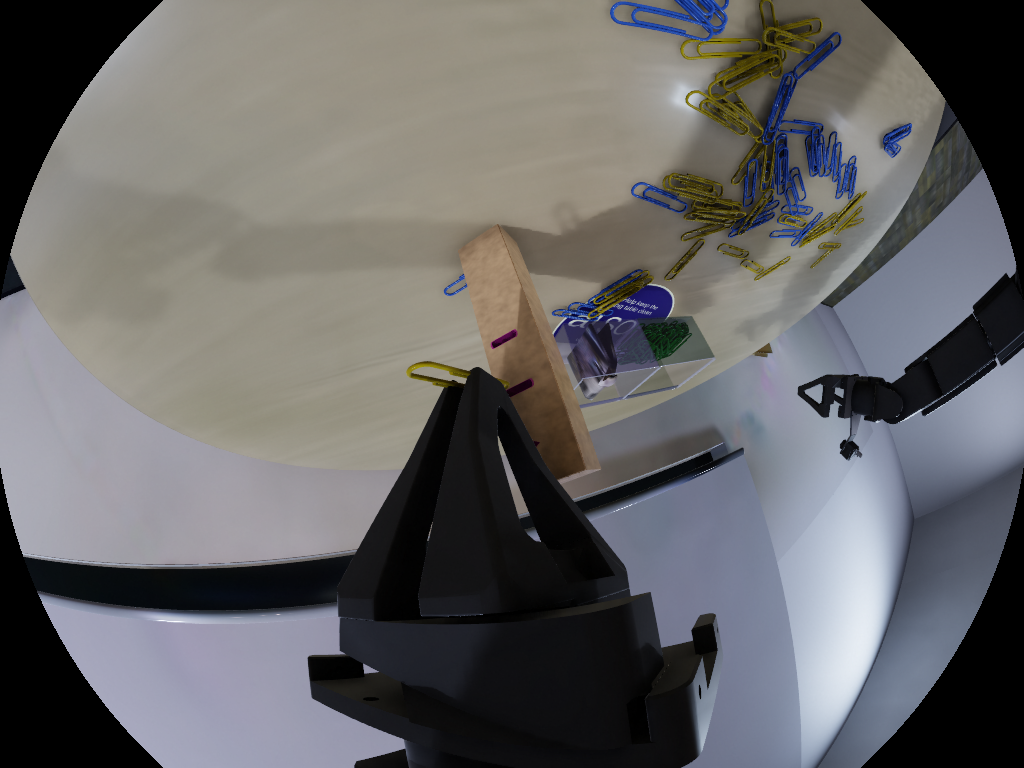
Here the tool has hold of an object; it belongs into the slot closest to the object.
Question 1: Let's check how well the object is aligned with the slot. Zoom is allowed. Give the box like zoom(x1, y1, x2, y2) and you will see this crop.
zoom(410, 310, 540, 440)
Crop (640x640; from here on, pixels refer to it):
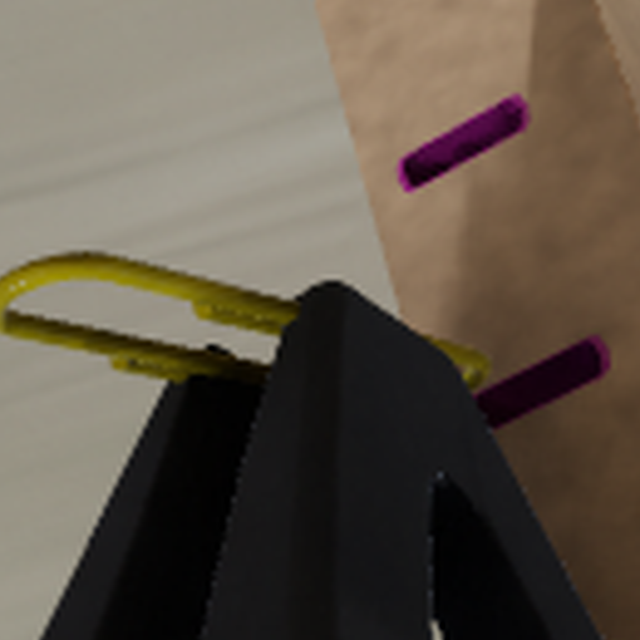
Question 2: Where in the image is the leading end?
(460, 390)
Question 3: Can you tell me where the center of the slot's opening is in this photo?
(536, 386)
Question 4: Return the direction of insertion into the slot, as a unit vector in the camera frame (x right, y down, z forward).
[0.50, 0.21, 0.84]
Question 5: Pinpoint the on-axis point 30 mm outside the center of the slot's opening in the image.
(330, 301)
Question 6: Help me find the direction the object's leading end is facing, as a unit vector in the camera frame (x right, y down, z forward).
[0.50, 0.12, 0.86]
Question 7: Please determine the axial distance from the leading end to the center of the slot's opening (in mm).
11.1
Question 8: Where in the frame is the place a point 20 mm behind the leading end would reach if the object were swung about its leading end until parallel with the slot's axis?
(311, 334)
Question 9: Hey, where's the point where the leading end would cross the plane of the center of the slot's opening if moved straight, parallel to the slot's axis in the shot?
(528, 416)
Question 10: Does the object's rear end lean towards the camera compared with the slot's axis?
yes
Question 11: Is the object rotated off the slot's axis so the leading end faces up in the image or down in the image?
up
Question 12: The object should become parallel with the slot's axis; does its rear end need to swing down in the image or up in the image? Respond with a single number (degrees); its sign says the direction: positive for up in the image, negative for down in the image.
5
